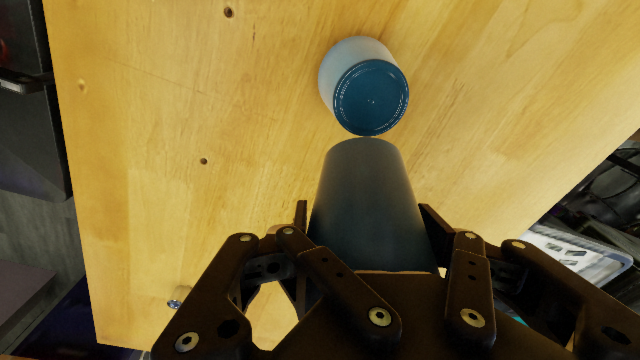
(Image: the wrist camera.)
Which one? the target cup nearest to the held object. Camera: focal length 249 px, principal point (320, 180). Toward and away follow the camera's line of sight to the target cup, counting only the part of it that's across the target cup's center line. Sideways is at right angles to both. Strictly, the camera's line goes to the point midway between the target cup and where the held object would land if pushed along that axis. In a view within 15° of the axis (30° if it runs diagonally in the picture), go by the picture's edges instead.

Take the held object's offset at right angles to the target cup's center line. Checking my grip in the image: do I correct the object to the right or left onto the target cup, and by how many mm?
Right, 22.6 mm

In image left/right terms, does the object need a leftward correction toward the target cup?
No

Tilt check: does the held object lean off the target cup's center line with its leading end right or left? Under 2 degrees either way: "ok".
Right

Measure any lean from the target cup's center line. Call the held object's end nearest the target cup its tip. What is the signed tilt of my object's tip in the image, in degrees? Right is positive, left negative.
16°

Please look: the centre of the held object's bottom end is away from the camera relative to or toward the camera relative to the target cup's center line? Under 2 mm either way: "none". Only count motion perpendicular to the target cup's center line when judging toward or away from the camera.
Away

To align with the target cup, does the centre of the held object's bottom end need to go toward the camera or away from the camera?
Toward

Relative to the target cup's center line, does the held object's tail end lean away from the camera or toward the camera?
Away

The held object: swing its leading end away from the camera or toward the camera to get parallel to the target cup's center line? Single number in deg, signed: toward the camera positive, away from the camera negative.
-24

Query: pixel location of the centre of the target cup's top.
(371, 101)

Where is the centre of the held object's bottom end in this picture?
(362, 160)

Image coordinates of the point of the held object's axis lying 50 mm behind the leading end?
(364, 226)

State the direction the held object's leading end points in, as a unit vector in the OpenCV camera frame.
[0.06, -0.86, 0.50]

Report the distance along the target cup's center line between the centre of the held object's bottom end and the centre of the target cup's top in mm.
21.4 mm

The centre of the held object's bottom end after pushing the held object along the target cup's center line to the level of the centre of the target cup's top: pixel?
(358, 147)

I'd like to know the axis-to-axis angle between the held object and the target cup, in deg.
28 degrees
